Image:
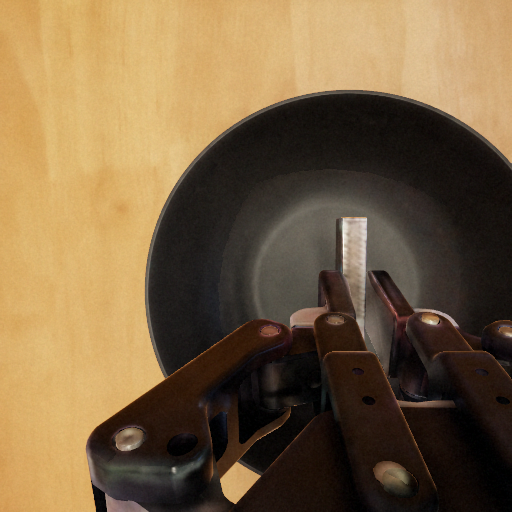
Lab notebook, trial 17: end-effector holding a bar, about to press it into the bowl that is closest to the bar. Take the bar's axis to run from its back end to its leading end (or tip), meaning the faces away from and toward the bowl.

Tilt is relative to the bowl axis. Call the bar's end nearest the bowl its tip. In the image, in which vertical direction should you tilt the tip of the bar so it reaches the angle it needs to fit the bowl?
Down
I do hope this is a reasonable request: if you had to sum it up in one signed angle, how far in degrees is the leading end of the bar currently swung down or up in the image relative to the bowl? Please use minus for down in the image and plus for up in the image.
+4.9°
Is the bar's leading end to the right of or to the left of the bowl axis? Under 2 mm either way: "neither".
neither
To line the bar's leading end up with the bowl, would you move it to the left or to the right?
left
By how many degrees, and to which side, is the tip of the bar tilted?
7.3° to the left
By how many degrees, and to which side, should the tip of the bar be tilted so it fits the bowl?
7.3° to the right
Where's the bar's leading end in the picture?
(346, 292)
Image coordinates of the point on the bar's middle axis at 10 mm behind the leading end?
(351, 295)
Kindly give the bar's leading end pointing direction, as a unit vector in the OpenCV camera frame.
[0.00, -0.05, 1.00]
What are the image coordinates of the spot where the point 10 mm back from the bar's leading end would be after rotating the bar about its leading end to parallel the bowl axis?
(348, 293)
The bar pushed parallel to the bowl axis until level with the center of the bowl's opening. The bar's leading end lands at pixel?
(344, 290)
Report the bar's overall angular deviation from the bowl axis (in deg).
8.8°
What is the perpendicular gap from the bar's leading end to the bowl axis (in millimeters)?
1.3 mm
